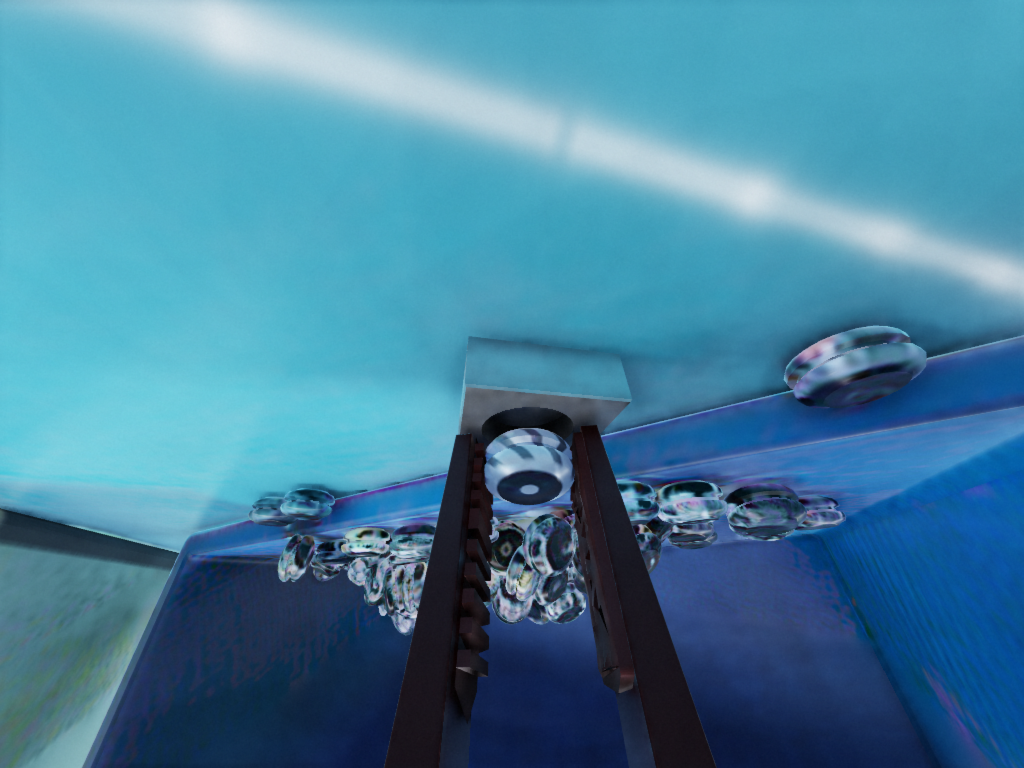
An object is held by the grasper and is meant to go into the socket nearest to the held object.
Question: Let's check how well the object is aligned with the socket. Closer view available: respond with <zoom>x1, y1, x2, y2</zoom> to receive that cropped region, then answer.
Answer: <zoom>420, 350, 600, 530</zoom>
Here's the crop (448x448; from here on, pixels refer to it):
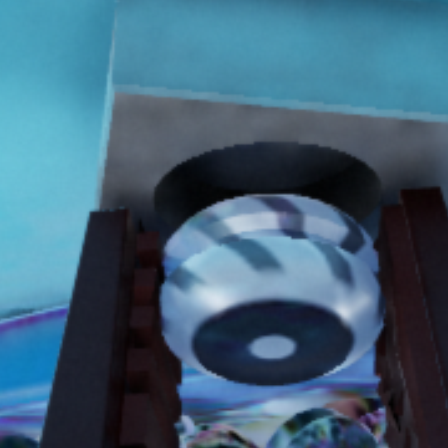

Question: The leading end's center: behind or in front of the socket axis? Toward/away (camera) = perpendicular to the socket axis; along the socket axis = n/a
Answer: Behind

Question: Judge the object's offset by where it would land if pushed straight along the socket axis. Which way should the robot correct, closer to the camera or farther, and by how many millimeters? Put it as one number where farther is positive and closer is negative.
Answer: -5.7 mm

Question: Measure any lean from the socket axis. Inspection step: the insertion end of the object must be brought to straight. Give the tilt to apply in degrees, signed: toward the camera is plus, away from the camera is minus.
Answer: 13°

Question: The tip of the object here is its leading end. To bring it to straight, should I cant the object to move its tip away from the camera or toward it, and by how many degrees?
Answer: Tip toward the camera, 13°

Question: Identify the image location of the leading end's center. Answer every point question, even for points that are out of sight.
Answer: (267, 244)

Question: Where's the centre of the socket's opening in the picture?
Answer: (267, 200)

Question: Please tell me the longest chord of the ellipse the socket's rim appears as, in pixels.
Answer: 230

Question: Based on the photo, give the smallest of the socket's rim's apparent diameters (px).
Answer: 104

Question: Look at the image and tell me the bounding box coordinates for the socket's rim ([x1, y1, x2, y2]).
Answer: [152, 141, 382, 247]

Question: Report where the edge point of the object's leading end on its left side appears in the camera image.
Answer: (174, 248)

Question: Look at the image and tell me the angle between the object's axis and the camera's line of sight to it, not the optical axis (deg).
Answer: 54

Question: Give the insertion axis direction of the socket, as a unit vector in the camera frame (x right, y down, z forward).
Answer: [-0.02, -0.82, 0.58]

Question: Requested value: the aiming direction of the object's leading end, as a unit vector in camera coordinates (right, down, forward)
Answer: [-0.01, -0.67, 0.74]

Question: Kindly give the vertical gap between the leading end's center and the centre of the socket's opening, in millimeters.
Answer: 2.3

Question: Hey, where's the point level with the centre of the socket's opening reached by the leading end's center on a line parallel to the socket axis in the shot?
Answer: (266, 224)

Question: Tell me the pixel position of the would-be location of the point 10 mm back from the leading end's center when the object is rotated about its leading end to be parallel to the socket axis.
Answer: (272, 339)
